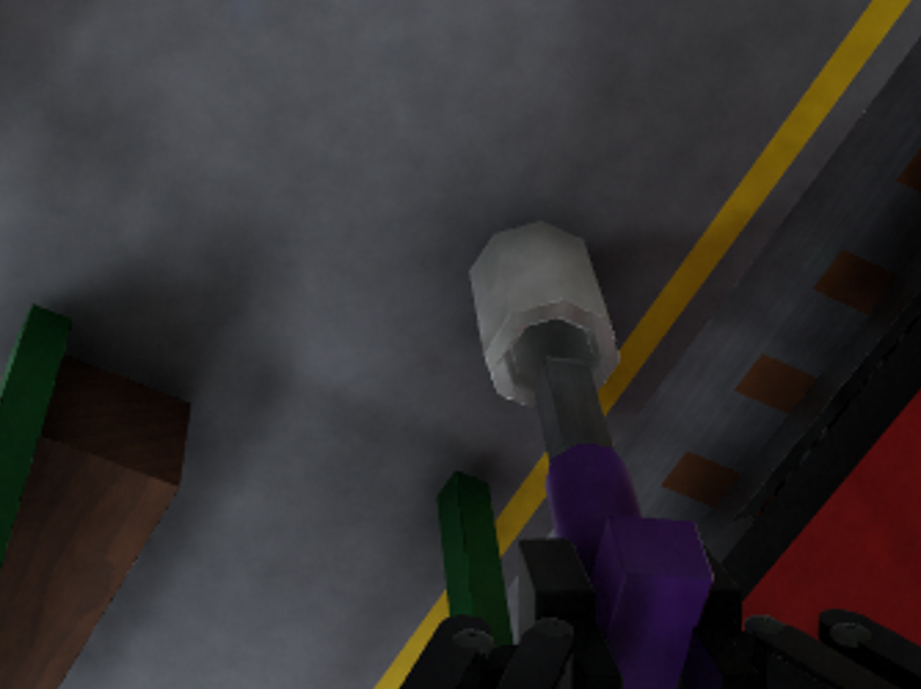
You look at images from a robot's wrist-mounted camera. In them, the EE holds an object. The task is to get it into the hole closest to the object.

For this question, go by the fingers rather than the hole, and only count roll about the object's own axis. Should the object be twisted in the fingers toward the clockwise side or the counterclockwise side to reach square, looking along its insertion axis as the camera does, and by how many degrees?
the counterclockwise side, 6.7 degrees
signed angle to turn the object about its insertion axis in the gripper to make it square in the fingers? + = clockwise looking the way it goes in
-6.7°
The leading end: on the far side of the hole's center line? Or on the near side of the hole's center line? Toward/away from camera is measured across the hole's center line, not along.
far side
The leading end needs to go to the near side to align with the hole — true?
yes
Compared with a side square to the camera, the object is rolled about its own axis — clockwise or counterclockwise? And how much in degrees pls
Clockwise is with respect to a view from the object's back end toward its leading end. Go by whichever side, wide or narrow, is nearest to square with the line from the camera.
clockwise, 23.1°
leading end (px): [559, 370]
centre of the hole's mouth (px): [552, 357]
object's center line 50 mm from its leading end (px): [621, 614]
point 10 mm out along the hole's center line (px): [562, 397]
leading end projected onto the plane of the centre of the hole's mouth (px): [558, 368]
